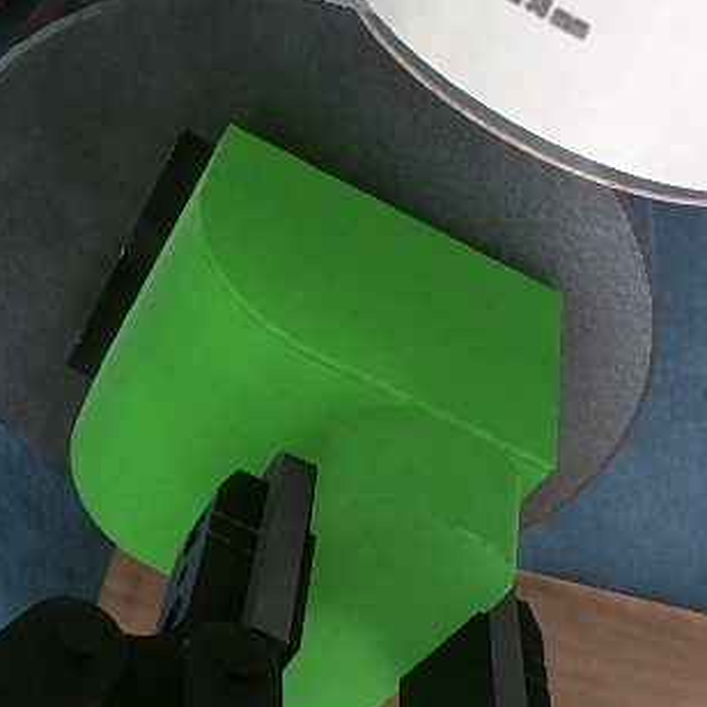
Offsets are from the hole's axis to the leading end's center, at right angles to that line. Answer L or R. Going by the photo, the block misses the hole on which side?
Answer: R

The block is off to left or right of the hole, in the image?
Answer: Right

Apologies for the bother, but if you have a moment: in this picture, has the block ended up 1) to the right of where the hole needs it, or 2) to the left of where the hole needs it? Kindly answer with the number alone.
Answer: 1

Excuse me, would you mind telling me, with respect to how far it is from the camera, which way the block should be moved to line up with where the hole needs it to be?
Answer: Farther from the camera

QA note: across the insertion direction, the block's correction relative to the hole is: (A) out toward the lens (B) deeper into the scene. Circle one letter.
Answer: B

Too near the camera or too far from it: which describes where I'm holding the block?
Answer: Too near the camera.
